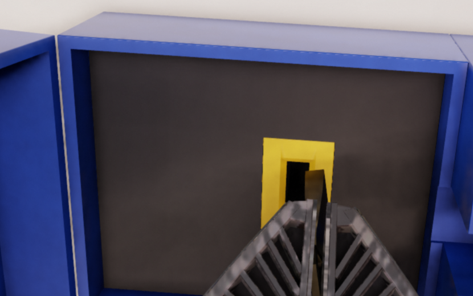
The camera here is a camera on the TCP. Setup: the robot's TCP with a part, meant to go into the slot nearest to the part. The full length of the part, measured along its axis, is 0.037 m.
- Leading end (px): (317, 192)
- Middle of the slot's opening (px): (296, 187)
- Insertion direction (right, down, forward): [0.05, -0.35, 0.94]
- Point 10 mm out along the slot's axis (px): (293, 204)
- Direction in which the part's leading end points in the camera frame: [0.02, -0.34, 0.94]
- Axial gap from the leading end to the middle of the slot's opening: 13 mm
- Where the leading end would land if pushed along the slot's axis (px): (319, 170)
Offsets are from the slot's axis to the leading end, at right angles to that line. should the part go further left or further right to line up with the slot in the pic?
further left
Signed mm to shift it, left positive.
5 mm
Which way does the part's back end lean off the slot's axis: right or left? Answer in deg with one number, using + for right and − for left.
+1
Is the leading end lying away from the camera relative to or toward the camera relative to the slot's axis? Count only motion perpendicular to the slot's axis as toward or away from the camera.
Toward
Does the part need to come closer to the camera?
No.
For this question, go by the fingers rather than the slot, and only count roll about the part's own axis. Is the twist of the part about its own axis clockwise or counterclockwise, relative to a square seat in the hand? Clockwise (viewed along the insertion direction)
Counterclockwise
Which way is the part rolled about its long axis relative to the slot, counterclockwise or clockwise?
Counterclockwise
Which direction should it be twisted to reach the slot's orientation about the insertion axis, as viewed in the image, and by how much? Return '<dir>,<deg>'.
clockwise,10
